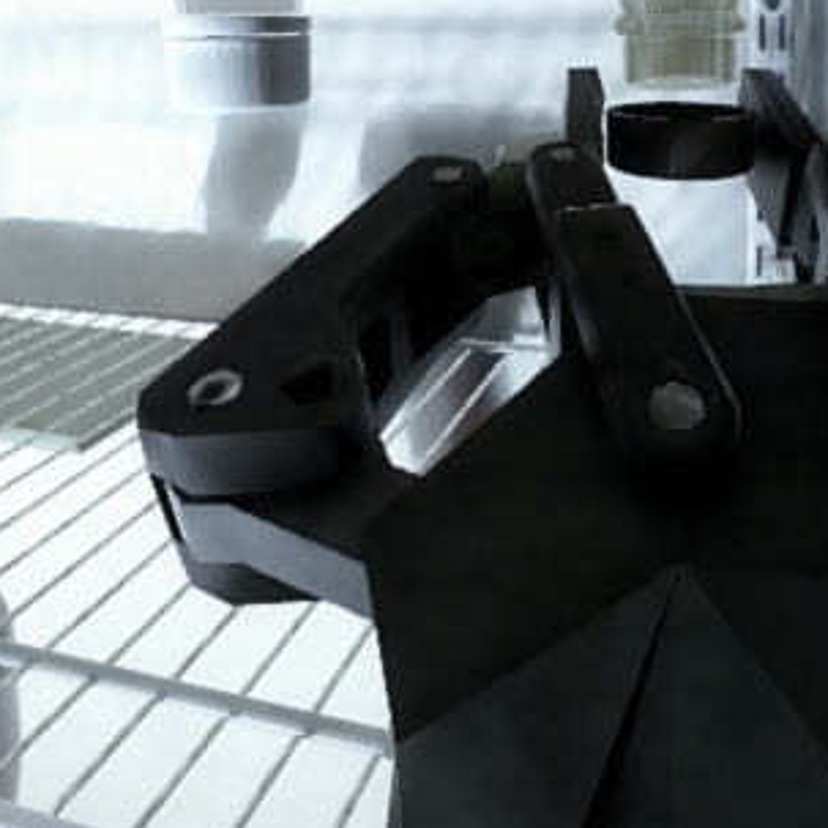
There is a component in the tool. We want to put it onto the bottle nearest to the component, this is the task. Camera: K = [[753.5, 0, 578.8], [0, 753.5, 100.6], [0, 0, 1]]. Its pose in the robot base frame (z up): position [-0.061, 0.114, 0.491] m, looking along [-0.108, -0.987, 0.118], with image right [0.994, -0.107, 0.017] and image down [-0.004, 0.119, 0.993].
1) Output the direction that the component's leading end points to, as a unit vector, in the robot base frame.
[0.02, 0.00, -1.00]
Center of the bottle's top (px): (679, 85)
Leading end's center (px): (680, 109)
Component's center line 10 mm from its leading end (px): (679, 158)
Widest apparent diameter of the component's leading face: 151 px
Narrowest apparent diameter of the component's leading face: 19 px
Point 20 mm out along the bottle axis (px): (679, 177)
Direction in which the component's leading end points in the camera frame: [0.00, -0.99, -0.12]
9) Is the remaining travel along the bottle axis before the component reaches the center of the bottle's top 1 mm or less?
No
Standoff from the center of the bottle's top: 4.1 mm
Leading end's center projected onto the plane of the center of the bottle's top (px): (680, 89)
